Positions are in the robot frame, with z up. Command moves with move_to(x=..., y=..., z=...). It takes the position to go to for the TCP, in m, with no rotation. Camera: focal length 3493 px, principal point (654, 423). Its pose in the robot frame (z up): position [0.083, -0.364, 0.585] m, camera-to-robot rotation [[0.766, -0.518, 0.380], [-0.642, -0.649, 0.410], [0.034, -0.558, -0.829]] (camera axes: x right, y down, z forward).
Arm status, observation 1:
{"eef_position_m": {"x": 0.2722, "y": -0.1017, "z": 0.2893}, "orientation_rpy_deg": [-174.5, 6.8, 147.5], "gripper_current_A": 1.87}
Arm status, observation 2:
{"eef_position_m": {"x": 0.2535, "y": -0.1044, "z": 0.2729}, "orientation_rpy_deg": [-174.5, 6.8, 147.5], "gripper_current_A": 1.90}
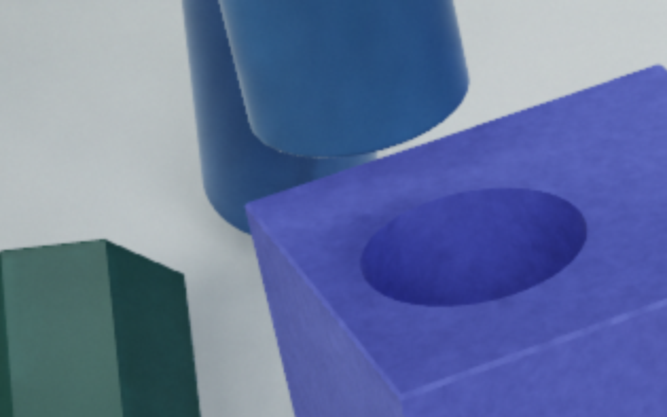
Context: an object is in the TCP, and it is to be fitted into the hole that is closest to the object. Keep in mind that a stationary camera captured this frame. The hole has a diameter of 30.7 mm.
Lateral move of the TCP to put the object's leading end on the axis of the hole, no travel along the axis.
move_to(x=0.2596, y=-0.1152, z=0.2770)

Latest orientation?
[-174.5, 6.8, 147.5]
